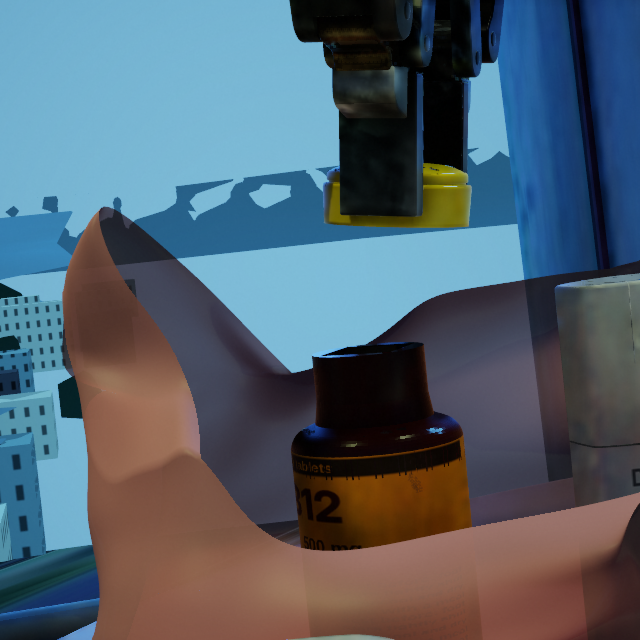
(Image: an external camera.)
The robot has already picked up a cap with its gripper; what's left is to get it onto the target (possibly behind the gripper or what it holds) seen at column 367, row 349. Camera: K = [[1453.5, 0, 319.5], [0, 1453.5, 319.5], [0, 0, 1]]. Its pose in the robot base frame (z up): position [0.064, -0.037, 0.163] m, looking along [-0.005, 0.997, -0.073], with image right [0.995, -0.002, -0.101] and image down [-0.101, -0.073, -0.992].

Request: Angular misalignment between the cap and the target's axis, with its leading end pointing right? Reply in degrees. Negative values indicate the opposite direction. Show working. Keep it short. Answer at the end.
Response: Leading end at (396, 224)
10 mm back along its center line: (397, 188)
If it were straight, that would be at (392, 188)
The difference has a component of 4.4 px right
At about 3.63 px/mm, that's 4.4 / 3.63 = 1.2 mm
Its upper end leans asin(1.2 / 10) = 7° that way, so its leading end points left
Answer: -7
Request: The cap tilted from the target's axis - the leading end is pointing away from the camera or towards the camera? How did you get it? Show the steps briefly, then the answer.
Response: If it were straight, the cap would be seen about 89° from end-on
It's seen about 88° from end-on
Its upper end leans 89 - 88 = 1° towards the camera, so its leading end points away from the camera
Answer: Away
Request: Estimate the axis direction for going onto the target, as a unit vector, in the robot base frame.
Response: [0.00, 0.00, -1.00]
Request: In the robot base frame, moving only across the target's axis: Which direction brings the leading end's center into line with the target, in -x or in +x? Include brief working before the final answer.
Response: Move right ≈ -11.3 mm, along [1.00, -0.04, 0.00]
Move away from the camera ≈ 3.5 mm, along [0.04, 1.00, 0.00]
x: -11.3 × 1.0 + 3.5 × 0.04 = -11.2 mm
Answer: -x
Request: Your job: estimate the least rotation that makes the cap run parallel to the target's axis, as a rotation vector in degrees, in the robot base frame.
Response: [-2, -7, 0]
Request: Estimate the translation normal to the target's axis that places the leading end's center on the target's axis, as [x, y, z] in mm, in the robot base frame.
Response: [-11.1, 3.9, 0.0]
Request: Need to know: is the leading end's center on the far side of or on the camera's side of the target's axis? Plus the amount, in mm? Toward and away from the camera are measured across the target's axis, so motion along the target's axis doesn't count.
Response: Can't tell exactly from this view: somewhere between 12.0 mm to the camera's side and 1.0 mm to the far side. A closer look or another angle would help.
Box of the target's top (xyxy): [311, 341, 423, 357]
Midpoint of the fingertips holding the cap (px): (405, 217)
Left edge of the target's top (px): (311, 354)
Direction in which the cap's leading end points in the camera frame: [-0.02, 0.99, 0.11]
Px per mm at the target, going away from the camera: 0.3
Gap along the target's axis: 34.2 mm
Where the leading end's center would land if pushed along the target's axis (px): (408, 346)
